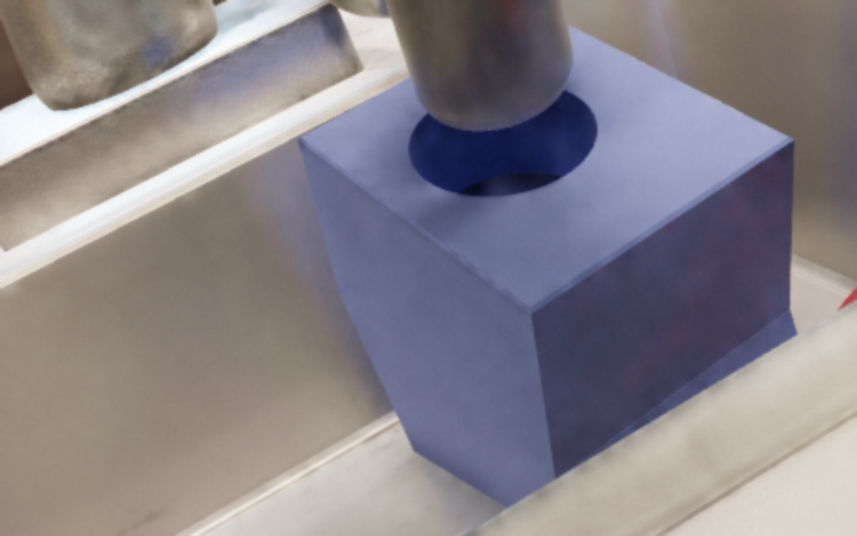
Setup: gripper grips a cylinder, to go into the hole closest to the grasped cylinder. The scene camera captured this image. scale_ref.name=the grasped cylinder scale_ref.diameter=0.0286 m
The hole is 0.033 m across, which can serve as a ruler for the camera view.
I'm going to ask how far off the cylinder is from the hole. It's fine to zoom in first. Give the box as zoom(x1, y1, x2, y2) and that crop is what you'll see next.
zoom(330, 0, 680, 350)
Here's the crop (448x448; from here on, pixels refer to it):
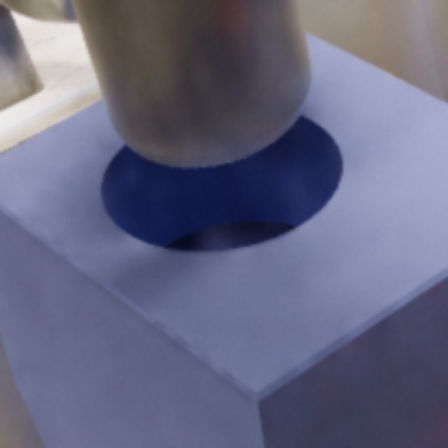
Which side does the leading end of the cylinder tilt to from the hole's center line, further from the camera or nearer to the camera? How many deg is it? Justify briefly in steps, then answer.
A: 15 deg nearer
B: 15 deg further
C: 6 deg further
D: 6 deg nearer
Leading end at [212, 100]
10 mm back along its center line: [197, 44]
If it were straight, that would be at [203, 38]
The difference has a component of 4.1 px nearer to the camera
At about 3.94 px/mm, that's 4.1 / 3.94 = 1.0 mm
Its tail end leans asin(1.0 / 10) = 6° that way, so its leading end points further from the camera
=> C
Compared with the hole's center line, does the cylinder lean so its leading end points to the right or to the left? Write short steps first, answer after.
Leading end at [212, 100]
10 mm back along its center line: [197, 44]
If it were straight, that would be at [203, 38]
The difference has a component of 6.3 px to the left
At about 7.47 px/mm, that's 6.3 / 7.47 = 0.8 mm
Its tail end leans asin(0.8 / 10) = 5° that way, so its leading end points to the right
=> Right
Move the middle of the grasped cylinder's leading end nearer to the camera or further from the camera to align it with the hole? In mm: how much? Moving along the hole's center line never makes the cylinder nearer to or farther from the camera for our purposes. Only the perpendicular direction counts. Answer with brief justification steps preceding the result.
Leading end at [212, 100], hole at [220, 174]
Gap along the axis ≈ 5.0 mm
Pushed straight in, it lands at [216, 130]
Its miss has a component of 44.1 px further from the camera
Scale that way ≈ 4.19 px/mm
Offset = 44.1 / 4.19 = 10.5 mm
=> Nearer, 10.5 mm
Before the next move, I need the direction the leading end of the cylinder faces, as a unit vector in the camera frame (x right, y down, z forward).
[0.23, 0.65, 0.72]
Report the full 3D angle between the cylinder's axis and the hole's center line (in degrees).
8 deg
